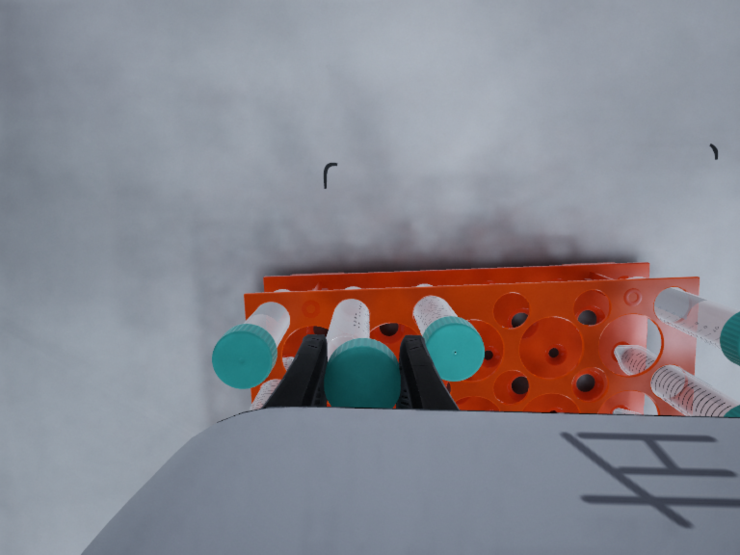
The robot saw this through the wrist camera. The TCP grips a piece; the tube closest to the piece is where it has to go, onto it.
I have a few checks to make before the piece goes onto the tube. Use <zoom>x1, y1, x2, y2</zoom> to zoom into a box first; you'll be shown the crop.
<zoom>280, 270, 470, 460</zoom>
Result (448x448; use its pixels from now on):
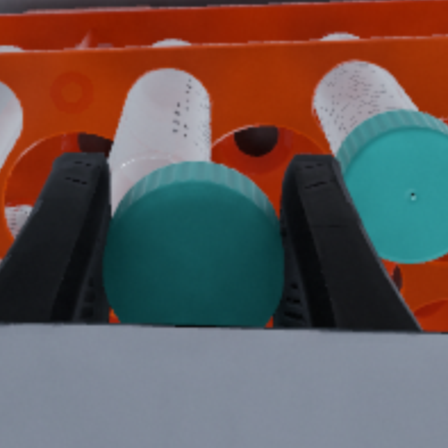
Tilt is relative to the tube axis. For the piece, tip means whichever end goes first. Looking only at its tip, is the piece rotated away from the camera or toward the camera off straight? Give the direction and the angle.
Away from the camera, 3°
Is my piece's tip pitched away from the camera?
Yes.
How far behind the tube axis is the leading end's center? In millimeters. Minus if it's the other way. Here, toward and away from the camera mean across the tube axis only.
-5.7
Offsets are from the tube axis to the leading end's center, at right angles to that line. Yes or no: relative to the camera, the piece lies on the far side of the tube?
No
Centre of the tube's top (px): (153, 205)
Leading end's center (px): (195, 247)
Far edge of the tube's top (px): (148, 260)
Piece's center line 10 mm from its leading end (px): (194, 270)
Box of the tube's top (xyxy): [96, 150, 210, 260]
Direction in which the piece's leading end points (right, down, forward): [0.00, -0.10, 1.00]
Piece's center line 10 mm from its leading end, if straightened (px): (194, 275)
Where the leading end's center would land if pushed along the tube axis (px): (197, 172)
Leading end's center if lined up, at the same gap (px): (141, 287)
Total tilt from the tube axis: 3°
